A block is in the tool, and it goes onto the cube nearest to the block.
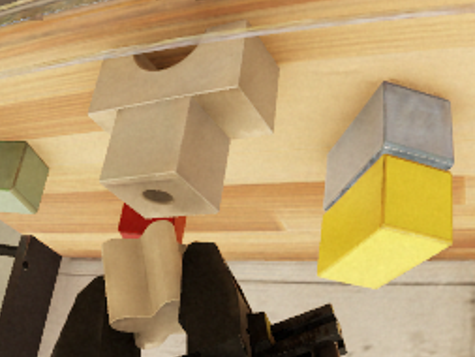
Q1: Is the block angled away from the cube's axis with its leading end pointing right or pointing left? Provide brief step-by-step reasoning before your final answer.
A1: Leading end at (148, 248)
20 mm back along its center line: (157, 303)
If it were straight, that would be at (136, 308)
The difference has a component of 19.7 px right
At about 3.3 px/mm, that's 19.7 / 3.3 = 6.0 mm
Its tail end leans asin(6.0 / 20) = 17° that way, so its leading end points left
=> Left
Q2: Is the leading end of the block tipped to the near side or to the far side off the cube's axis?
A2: Far side
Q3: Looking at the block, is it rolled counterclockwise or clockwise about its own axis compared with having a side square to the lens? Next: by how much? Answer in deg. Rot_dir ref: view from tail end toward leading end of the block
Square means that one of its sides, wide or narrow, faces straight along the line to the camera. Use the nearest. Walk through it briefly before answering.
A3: Across its leading end, its midline runs from (115, 261) to (182, 235)
Square to the camera, that would run from (111, 254) to (185, 242)
So it's rolled about 21° counterclockwise
=> Counterclockwise, 21°
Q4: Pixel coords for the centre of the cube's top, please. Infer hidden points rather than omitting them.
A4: (159, 198)
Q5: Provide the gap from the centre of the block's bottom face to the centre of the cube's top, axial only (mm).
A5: 17.7 mm
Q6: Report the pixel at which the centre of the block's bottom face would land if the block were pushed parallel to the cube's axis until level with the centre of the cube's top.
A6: (159, 198)
